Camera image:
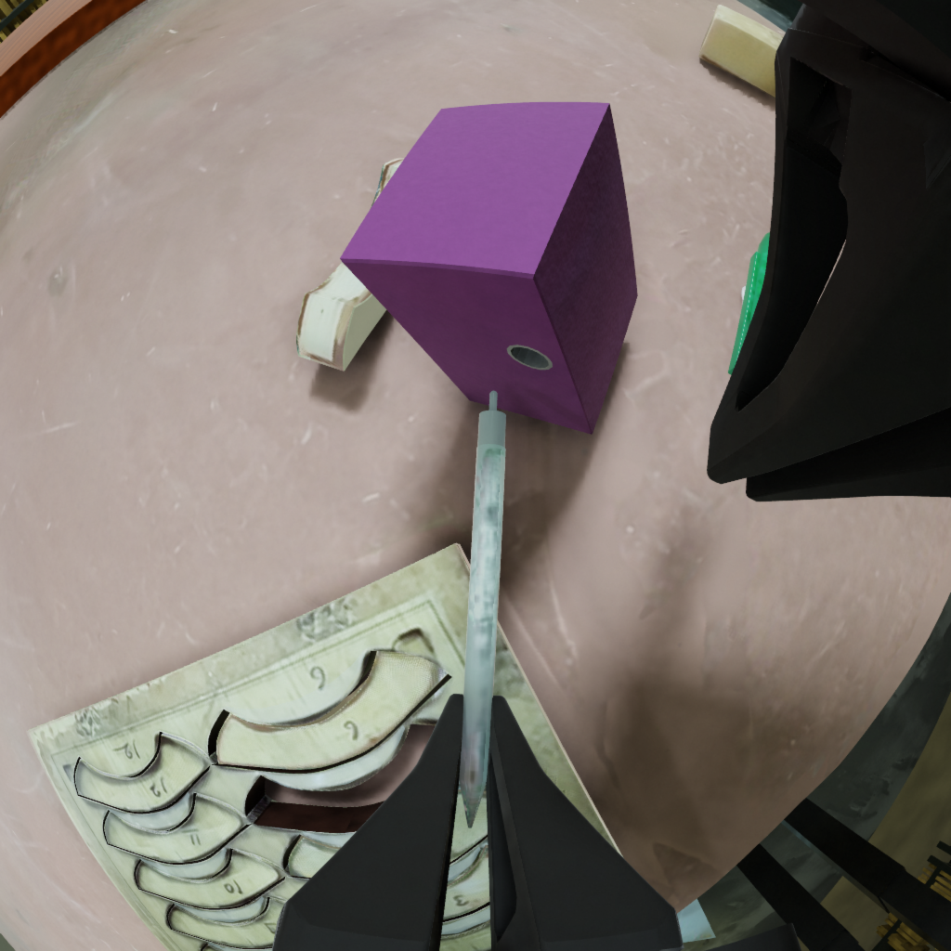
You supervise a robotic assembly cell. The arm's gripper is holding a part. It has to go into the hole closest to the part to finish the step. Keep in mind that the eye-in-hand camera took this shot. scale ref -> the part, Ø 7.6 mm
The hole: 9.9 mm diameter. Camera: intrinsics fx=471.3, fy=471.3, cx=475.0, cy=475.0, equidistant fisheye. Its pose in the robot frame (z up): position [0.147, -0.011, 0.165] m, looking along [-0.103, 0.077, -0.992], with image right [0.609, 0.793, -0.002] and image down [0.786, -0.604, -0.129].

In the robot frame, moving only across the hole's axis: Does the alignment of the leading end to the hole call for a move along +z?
yes

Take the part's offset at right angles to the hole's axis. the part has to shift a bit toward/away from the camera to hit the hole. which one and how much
toward, 17 mm

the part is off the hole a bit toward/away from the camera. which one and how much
away, 17 mm

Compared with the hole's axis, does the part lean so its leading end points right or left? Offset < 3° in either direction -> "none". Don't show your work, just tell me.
left

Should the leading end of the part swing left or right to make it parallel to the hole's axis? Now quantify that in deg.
right, 18°

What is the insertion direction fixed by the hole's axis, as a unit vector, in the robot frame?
[-0.51, 0.86, 0.00]

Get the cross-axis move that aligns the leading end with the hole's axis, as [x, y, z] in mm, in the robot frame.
[5.5, 3.2, 16.8]

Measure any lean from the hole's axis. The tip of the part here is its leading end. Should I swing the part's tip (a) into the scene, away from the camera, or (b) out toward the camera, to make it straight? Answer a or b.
b

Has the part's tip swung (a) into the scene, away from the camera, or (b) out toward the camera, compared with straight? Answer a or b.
a

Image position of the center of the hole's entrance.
(529, 357)

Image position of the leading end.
(493, 390)

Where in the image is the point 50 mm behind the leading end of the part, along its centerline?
(484, 576)

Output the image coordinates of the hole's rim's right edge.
(548, 365)

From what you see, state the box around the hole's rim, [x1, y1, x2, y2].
[510, 347, 548, 367]

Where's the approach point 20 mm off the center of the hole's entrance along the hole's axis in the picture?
(499, 431)

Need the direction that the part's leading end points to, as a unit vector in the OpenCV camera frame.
[0.05, -0.97, 0.23]

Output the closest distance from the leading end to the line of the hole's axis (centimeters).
1.8 cm
